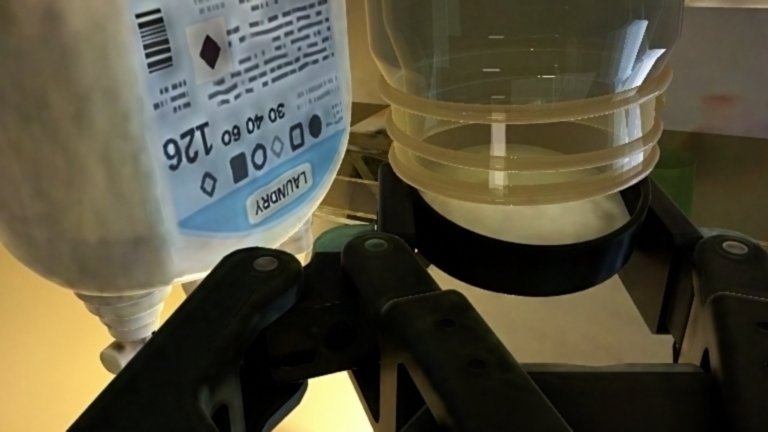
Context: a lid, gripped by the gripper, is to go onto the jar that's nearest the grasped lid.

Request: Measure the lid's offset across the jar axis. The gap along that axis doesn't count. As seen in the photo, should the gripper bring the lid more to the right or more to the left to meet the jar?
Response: It should bring it more to the left.

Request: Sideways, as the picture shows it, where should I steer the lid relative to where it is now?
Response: Further left

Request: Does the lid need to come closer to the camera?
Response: Yes.

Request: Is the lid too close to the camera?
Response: No.

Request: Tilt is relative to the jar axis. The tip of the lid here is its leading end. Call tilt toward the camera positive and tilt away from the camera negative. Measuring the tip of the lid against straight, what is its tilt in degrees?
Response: +13°

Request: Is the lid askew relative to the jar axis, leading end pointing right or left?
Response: Right

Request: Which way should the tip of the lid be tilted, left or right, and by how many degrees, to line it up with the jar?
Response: Left, 9 degrees

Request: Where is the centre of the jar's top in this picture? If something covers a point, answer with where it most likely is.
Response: [519, 155]

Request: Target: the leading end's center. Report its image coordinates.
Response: [525, 169]

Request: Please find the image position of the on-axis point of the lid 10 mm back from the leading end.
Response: [518, 206]

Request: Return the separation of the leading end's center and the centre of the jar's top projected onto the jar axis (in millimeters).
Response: 14 mm

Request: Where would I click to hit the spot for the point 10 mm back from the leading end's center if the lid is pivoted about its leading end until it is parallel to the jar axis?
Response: [526, 212]

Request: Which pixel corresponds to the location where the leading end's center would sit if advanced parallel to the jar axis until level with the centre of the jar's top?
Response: [525, 106]
